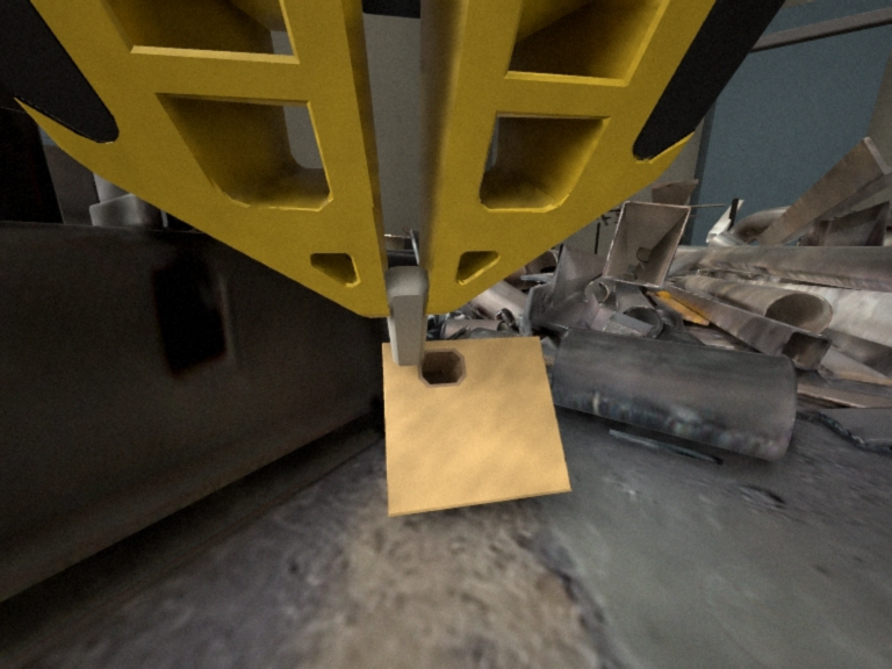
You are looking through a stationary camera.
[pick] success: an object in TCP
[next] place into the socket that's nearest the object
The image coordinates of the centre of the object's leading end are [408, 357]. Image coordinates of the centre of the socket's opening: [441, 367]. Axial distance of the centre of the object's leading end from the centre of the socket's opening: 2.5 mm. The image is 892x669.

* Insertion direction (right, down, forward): [-0.16, 0.35, 0.92]
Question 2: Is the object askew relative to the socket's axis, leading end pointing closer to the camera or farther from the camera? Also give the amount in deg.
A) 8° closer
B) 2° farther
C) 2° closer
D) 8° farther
C
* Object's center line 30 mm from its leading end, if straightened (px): [417, 304]
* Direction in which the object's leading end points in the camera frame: [-0.10, 0.41, 0.91]
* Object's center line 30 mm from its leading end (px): [407, 293]
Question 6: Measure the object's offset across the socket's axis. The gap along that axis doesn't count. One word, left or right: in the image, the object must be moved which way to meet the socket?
right
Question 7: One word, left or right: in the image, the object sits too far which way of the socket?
left
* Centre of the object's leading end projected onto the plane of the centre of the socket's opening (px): [407, 360]
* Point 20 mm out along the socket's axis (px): [456, 341]
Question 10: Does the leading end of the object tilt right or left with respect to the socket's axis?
Right
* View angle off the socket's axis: 17°
